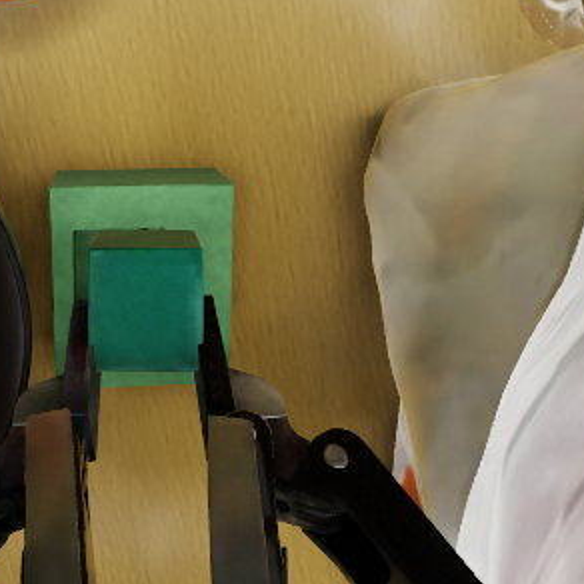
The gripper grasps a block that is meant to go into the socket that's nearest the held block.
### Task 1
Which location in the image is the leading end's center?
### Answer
(146, 283)
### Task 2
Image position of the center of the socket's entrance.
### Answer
(119, 277)
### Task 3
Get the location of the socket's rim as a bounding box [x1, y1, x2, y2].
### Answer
[71, 227, 165, 326]
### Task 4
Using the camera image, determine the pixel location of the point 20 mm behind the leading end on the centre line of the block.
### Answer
(144, 305)
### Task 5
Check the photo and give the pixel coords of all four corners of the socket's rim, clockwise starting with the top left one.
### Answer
(71, 229), (165, 227), (165, 323), (74, 326)
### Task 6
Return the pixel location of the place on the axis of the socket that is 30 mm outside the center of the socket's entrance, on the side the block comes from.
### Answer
(123, 316)
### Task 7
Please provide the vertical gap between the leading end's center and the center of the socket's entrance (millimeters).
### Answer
24.1 mm
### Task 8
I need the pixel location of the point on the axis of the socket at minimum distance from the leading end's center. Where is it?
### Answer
(122, 307)
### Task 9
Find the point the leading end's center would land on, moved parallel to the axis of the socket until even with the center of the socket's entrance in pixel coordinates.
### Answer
(140, 256)
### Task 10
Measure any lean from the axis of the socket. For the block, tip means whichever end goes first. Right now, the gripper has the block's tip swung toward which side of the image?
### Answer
Right
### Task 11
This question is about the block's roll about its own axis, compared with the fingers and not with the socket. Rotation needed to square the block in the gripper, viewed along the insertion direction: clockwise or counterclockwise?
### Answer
Counterclockwise
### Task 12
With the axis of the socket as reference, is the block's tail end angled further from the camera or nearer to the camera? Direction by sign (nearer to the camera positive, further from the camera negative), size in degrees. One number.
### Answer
6
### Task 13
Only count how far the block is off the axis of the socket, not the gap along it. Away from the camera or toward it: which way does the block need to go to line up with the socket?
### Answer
away
